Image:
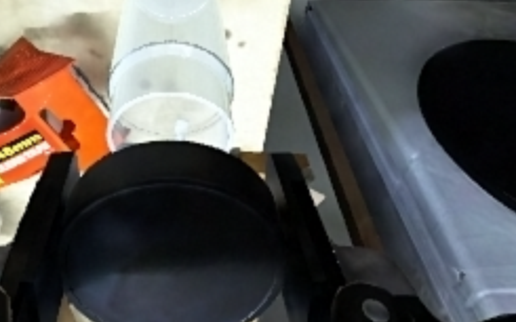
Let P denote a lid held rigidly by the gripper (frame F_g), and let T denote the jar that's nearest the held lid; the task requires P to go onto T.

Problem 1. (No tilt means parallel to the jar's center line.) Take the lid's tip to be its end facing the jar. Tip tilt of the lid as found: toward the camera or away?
As found, the tip is tilted 11.3° away from the camera.
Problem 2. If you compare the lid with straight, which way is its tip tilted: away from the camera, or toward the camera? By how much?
Away from the camera, 11.3 degrees
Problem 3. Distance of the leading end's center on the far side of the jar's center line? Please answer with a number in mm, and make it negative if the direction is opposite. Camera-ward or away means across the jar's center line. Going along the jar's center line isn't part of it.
-9.5
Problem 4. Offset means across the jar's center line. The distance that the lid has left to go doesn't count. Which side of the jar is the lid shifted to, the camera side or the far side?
The camera side, 9.5 mm.
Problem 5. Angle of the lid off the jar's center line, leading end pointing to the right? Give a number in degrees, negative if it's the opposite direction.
0.0
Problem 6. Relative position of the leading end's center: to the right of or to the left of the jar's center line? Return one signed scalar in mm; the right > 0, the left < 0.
0.5
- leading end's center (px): [171, 225]
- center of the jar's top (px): [170, 138]
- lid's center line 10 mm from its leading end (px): [170, 263]
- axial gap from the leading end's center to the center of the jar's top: 34.6 mm
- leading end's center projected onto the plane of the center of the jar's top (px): [172, 117]
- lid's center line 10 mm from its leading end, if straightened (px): [170, 268]
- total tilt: 11.3°
